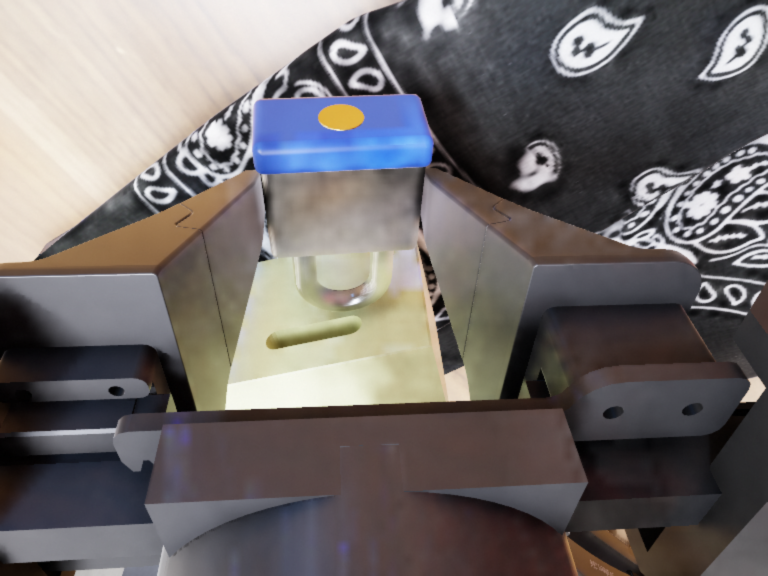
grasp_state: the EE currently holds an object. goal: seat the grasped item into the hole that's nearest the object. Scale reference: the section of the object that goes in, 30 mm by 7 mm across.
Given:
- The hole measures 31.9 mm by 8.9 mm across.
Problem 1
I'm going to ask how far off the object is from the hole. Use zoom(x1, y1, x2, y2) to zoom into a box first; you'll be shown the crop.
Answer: zoom(90, 60, 450, 420)
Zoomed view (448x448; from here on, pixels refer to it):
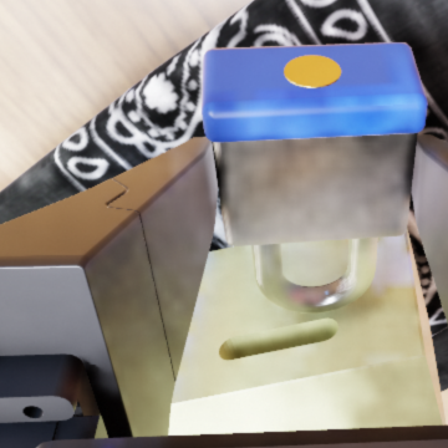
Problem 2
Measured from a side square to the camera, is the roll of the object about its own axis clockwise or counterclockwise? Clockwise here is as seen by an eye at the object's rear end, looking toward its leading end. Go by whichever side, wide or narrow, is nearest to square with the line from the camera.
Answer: Counterclockwise
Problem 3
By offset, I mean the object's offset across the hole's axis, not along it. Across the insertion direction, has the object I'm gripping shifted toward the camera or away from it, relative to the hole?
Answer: It has shifted away from the camera.
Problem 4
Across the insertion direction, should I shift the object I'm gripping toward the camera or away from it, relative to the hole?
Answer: I should shift it toward the camera.
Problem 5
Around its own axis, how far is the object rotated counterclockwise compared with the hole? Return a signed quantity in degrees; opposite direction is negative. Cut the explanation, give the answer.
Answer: 4
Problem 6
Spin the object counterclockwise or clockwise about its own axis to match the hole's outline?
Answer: Clockwise
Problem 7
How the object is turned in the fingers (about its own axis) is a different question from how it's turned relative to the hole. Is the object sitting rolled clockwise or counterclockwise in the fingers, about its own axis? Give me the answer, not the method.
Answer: Counterclockwise
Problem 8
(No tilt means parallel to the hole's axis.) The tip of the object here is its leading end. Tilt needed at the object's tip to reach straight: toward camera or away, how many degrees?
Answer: Toward, 15°
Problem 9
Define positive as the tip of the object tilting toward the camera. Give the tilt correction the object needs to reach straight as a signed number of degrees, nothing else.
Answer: 15
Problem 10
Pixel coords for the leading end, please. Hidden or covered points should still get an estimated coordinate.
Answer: (316, 308)
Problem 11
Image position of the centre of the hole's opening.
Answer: (278, 338)
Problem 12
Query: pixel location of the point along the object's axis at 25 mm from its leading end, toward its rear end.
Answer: (315, 240)
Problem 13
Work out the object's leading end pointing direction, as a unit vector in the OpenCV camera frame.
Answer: [-0.04, 0.67, 0.74]
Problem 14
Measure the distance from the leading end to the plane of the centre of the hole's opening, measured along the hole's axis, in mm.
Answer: 2.2
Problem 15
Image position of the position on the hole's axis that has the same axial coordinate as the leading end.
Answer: (275, 332)
